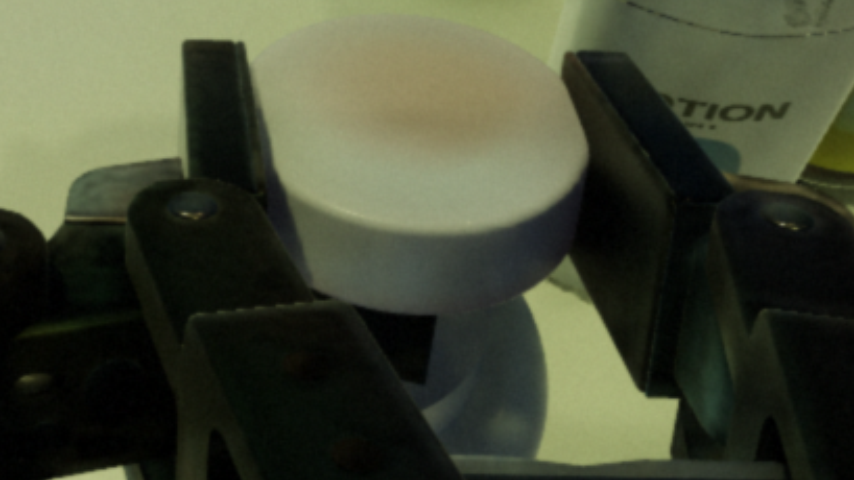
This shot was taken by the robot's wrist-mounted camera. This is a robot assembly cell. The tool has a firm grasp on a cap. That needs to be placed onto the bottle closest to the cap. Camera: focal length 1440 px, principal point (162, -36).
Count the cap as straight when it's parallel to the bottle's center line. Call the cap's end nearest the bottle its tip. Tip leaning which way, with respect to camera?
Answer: Toward the camera.
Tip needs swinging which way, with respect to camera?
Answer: Away from the camera.
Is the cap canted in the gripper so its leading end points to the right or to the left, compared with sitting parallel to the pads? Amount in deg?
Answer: 1° right
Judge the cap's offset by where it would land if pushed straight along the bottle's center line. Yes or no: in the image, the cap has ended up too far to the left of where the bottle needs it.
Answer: No
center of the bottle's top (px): (358, 291)
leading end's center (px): (399, 192)
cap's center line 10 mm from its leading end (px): (408, 124)
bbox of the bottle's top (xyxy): [226, 175, 491, 422]
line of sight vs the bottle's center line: 25°
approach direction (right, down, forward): [0.06, 0.61, 0.79]
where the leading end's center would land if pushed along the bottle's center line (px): (385, 293)
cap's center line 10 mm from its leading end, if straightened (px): (406, 148)
